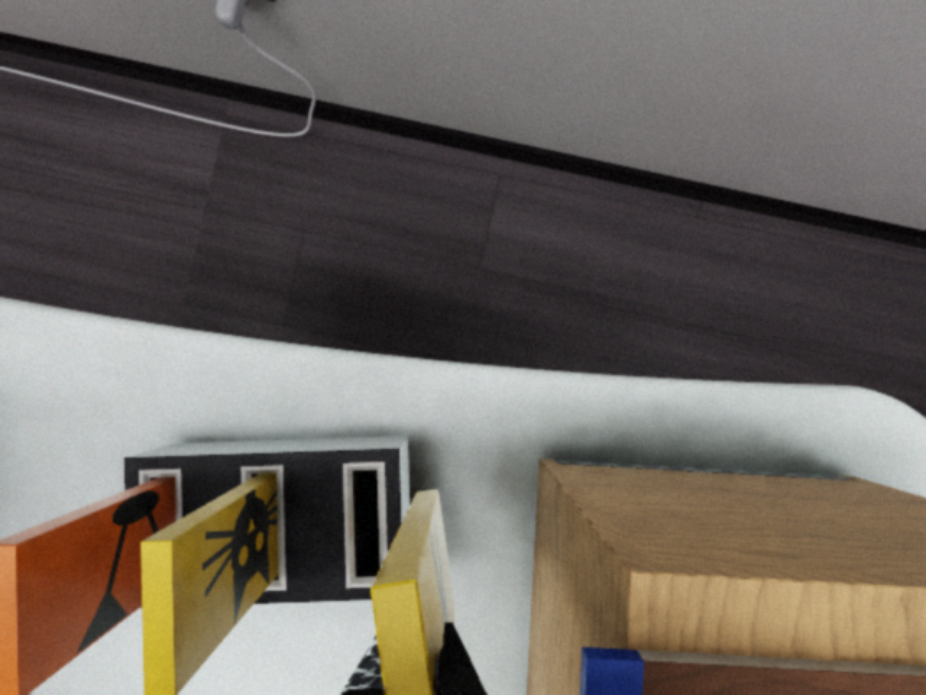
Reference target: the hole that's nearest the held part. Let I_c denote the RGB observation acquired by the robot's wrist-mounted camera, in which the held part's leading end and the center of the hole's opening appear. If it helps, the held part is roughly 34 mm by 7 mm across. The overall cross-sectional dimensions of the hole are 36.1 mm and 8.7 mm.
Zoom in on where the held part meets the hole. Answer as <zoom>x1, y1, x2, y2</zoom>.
<zoom>220, 355, 560, 695</zoom>
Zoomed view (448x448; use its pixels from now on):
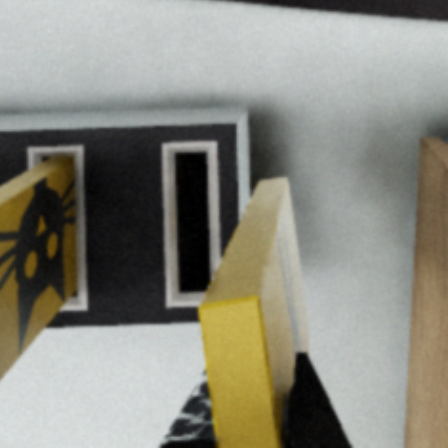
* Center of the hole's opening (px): (191, 224)
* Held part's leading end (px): (283, 252)
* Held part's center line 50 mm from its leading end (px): (271, 327)
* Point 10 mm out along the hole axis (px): (184, 236)
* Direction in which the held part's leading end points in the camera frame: [-0.01, 0.10, 0.99]
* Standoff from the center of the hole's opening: 16.0 mm
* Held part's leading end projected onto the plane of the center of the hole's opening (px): (286, 231)
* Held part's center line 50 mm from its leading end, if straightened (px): (270, 352)
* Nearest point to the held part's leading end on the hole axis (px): (180, 244)

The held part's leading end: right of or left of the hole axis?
Right

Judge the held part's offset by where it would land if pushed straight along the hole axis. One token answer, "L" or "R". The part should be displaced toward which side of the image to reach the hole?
L

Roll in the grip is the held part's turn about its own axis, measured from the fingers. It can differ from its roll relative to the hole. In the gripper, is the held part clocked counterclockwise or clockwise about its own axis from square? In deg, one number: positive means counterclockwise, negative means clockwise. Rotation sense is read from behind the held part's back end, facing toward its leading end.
7

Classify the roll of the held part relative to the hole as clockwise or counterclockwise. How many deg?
Counterclockwise, 7 degrees

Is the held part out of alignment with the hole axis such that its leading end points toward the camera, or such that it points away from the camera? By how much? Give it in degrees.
Away, 5 degrees

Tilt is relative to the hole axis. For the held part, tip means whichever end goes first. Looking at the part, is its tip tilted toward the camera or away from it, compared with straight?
away
